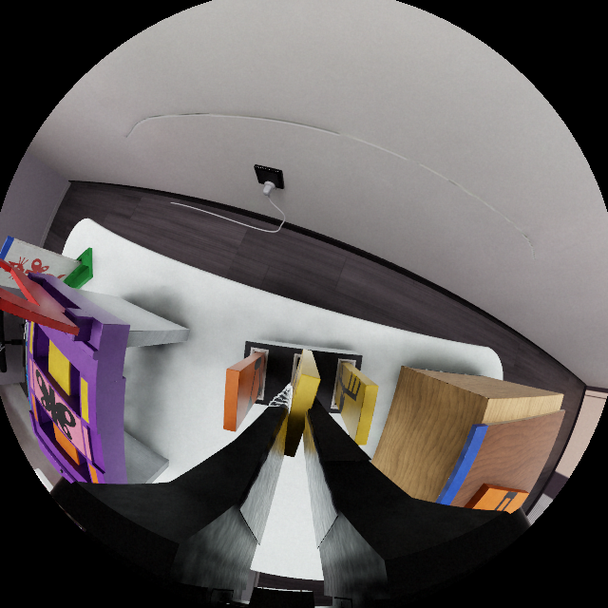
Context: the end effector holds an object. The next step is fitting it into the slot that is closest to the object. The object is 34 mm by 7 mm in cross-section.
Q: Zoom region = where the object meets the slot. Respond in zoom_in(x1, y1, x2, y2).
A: zoom_in(210, 290, 380, 460)
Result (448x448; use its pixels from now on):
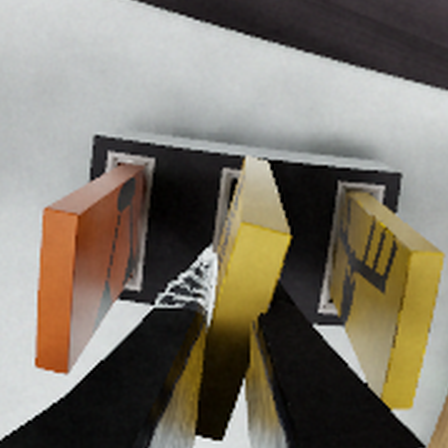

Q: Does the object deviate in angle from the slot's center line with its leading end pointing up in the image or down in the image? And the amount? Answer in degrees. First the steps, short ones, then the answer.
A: Leading end at (240, 213)
50 mm back along its center line: (237, 260)
If it were straight, that would be at (238, 263)
The difference has a component of 3.1 px up in the image
At about 4.56 px/mm, that's 3.1 / 4.56 = 0.7 mm
Its rear end leans asin(0.7 / 50) = 1° that way, so its leading end points down in the image
Answer: 1° down

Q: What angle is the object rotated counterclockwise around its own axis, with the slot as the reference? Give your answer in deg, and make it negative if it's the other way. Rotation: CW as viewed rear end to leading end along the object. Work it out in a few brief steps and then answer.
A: Across its leading end, its midline runs from (229, 210) to (252, 216)
Matched to the slot, that would run from (228, 212) to (252, 215)
So it's rolled about 9° clockwise
Answer: -9

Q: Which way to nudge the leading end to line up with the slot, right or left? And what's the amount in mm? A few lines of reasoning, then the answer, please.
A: Leading end at (240, 213), slot at (237, 239)
Gap along the axis ≈ 0.6 mm
Pushed straight in, it lands at (240, 213)
Its miss has a component of 3.0 px right
Scale that way ≈ 3.43 px/mm
Offset = 3.0 / 3.43 = 0.9 mm
Answer: 0.9 mm left

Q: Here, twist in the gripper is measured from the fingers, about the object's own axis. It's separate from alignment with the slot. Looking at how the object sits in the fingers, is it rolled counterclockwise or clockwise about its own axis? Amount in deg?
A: 13° clockwise

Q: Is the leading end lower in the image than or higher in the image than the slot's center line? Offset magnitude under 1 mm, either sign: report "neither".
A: higher

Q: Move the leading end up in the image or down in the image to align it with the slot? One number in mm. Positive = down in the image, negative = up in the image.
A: +8.0

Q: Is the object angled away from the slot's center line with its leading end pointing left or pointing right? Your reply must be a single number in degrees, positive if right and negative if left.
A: 0
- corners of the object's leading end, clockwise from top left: (245, 155), (269, 161), (236, 270), (213, 263)
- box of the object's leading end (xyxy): [213, 155, 269, 270]
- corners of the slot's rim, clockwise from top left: (227, 175), (263, 179), (247, 300), (213, 296)
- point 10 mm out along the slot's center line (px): (237, 248)
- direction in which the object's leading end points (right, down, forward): [0.00, 0.11, 0.99]
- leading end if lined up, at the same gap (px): (237, 240)
